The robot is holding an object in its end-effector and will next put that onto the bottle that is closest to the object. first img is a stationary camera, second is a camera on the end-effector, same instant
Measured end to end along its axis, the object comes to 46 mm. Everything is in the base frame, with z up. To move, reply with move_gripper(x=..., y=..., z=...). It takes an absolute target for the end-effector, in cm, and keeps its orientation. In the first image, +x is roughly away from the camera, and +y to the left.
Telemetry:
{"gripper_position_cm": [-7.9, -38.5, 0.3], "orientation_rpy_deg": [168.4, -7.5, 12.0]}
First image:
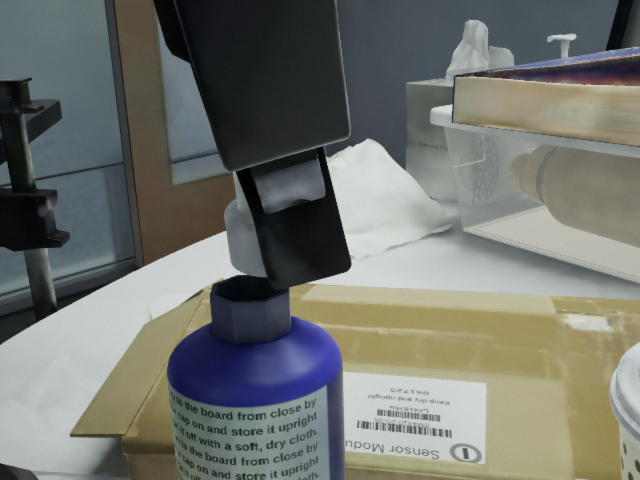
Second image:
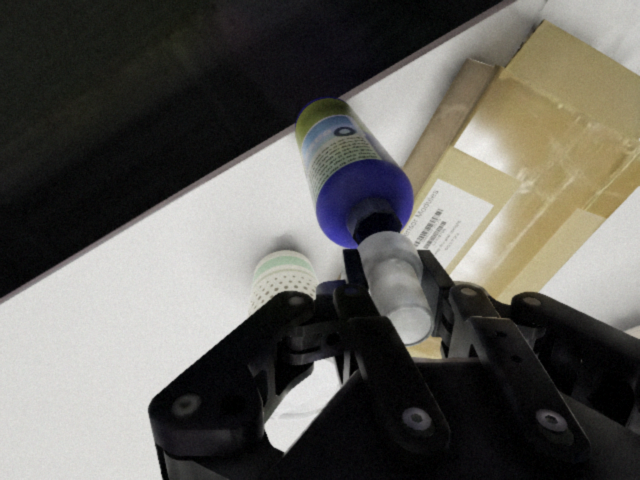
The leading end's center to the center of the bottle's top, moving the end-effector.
move_gripper(x=-8.3, y=-37.6, z=-0.6)

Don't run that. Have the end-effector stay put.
move_gripper(x=-7.9, y=-38.5, z=0.3)
